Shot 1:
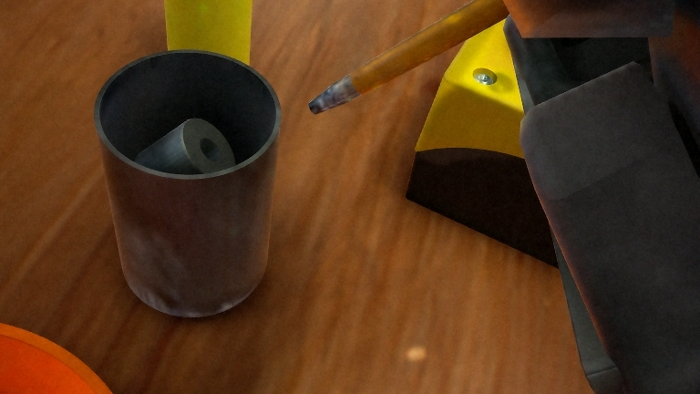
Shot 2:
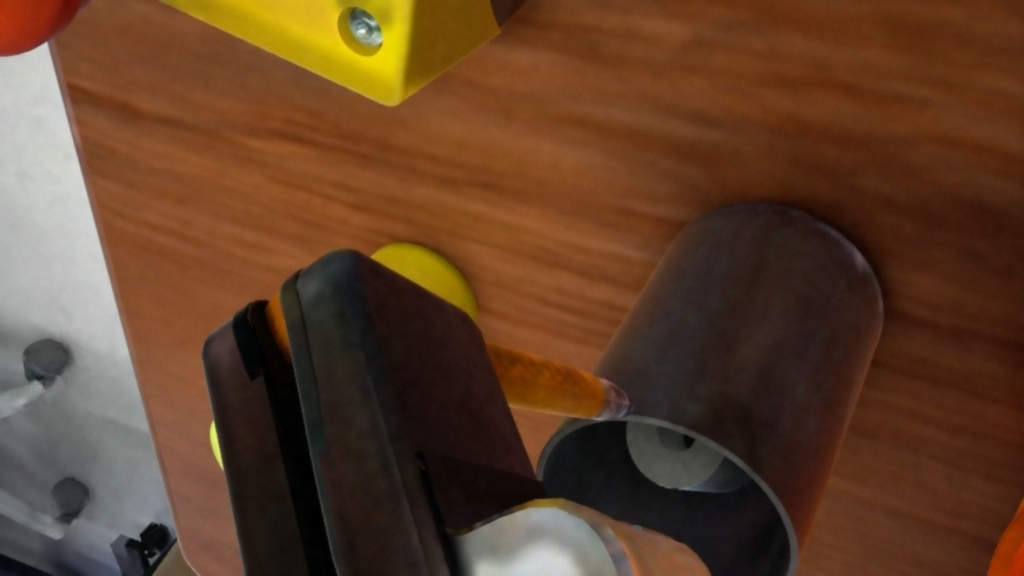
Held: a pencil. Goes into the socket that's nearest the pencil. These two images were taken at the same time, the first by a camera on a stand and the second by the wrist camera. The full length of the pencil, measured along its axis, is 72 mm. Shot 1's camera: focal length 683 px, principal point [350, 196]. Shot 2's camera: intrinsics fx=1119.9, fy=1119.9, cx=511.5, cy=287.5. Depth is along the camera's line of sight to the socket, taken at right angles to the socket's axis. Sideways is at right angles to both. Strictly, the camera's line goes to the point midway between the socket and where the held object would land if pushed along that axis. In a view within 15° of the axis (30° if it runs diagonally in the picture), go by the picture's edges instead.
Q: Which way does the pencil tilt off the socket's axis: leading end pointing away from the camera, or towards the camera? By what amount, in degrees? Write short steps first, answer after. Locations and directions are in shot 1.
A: If it were straight, the pencil would be seen about 66° from end-on
It's seen about 63° from end-on
Its tail end leans 66 - 63 = 3° towards the camera, so its leading end points away from the camera
Answer: away, 3°

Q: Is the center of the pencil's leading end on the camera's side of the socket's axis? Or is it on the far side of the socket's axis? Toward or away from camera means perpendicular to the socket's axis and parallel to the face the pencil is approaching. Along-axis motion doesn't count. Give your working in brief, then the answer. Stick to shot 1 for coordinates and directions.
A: Shot 1: leading end at [313, 108], socket at [210, 149]
Shot 2: leading end at [623, 404], socket at [676, 431]
Let g be the gap along the axis, d the offset away from shot 1's camera, and s the offset downward in shot 1
s ≈ 4.9 mm
In shot 1 it looks 24.8 mm out along the axis: 0.84 g + 0.55 d - 0.01 s = 24.8
In shot 2 it looks 7.7 mm out along the axis: 0.41 g + 0.78 d - 0.47 s = 7.7
Solving: g = 32.3 mm, d = -4.2 mm
Answer: camera's side

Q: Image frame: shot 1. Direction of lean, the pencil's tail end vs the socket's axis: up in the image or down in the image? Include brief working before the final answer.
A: Leading end at [313, 108]
30 mm back along its center line: [423, 46]
If it were straight, that would be at [422, 39]
The difference has a component of 6.0 px down in the image
At about 4.78 px/mm, that's 6.0 / 4.78 = 1.3 mm
Its tail end leans asin(1.3 / 30) = 2° that way, so its leading end points up in the image
Answer: down

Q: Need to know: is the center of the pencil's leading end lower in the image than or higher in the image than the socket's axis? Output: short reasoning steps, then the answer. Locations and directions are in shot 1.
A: Leading end at [313, 108], socket at [210, 149]
Gap along the axis ≈ 32.3 mm
Pushed straight in, it lands at [213, 171]
Its miss has a component of 19.7 px down in the image
Scale that way ≈ 4.0 px/mm
Offset = 19.7 / 4.0 = 4.9 mm
Answer: lower
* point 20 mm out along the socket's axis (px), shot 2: [621, 420]
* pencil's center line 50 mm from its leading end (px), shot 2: [429, 359]
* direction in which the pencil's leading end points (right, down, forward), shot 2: [0.47, 0.18, 0.87]
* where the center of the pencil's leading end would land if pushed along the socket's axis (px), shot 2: [712, 424]
